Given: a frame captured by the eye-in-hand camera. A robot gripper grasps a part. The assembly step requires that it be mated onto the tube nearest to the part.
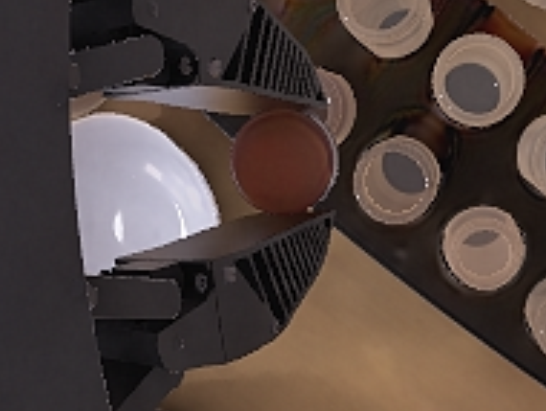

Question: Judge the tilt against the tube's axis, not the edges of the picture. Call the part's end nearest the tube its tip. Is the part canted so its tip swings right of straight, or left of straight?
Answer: Left
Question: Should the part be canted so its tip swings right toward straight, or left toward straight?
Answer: Right
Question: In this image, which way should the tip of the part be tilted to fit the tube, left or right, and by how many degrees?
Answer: Right, 7 degrees
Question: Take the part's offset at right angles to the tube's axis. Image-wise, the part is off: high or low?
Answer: Low
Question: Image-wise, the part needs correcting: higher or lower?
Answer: Higher
